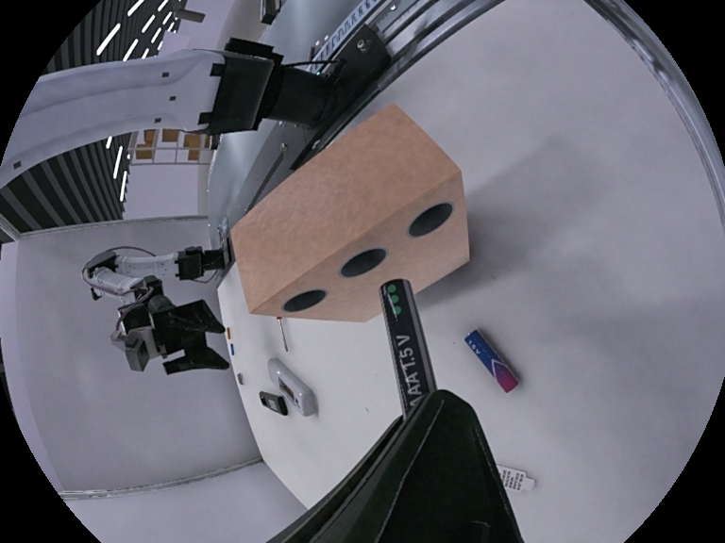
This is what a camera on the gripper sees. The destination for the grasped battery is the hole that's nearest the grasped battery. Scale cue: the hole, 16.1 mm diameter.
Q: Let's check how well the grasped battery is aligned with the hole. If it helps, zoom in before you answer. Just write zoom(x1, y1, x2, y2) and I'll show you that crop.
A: zoom(240, 210, 480, 450)
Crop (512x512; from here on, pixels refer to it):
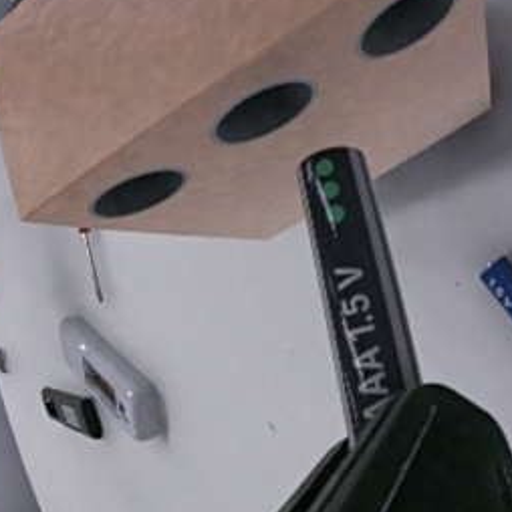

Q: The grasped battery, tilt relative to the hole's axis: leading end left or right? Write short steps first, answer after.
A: Leading end at (330, 162)
30 mm back along its center line: (377, 367)
If it were straight, that would be at (427, 349)
The difference has a component of 52.6 px left
At about 7.72 px/mm, that's 52.6 / 7.72 = 6.8 mm
Its back end leans asin(6.8 / 30) = 13° that way, so its leading end points right
Answer: right

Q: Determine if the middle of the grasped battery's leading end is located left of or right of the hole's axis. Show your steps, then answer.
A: Leading end at (330, 162), hole at (264, 113)
Gap along the axis ≈ 11.5 mm
Pushed straight in, it lands at (296, 98)
Its miss has a component of 35.0 px right
Scale that way ≈ 6.58 px/mm
Offset = 35.0 / 6.58 = 5.3 mm
Answer: right

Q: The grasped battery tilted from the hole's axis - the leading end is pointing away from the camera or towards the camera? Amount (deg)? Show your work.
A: If it were straight, the grasped battery would be seen about 75° from end-on
It's seen about 61° from end-on
Its back end leans 75 - 61 = 14° towards the camera, so its leading end points away from the camera
Answer: away, 14°

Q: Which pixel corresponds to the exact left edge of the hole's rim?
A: (218, 138)

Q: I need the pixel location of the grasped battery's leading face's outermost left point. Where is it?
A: (296, 172)

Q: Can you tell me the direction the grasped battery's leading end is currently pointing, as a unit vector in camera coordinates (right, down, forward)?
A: [-0.14, -0.82, 0.55]
